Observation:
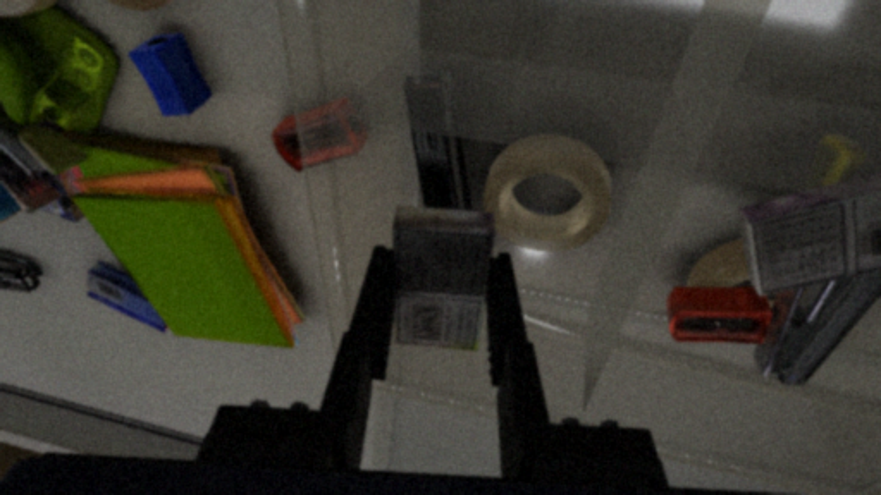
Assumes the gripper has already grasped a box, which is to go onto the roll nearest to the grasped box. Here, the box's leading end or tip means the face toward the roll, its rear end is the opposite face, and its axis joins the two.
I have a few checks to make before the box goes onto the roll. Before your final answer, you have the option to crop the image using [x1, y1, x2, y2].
[220, 0, 700, 480]
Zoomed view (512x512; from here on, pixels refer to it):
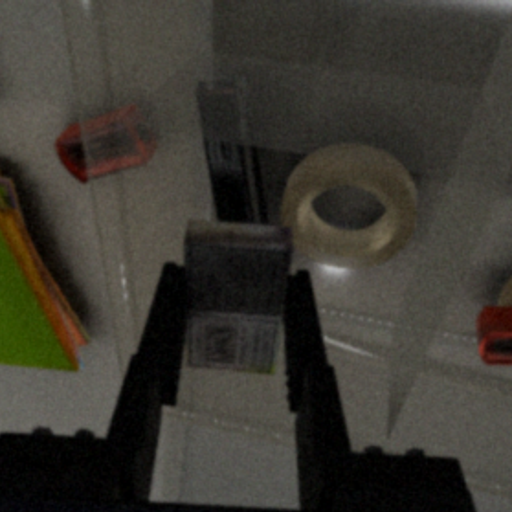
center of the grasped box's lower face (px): (235, 291)
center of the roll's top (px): (346, 220)
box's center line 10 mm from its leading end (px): (233, 314)
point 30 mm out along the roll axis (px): (338, 279)
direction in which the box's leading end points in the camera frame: [0.07, -0.64, 0.77]
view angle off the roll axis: 37.7°
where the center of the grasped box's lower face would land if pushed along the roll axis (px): (261, 210)
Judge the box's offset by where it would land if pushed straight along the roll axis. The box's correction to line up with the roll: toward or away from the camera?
Toward
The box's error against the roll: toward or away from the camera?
Away
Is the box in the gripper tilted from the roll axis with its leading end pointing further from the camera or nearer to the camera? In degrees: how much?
further, 4.2°
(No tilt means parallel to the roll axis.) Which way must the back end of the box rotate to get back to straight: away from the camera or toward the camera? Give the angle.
Away from the camera, 4.2°
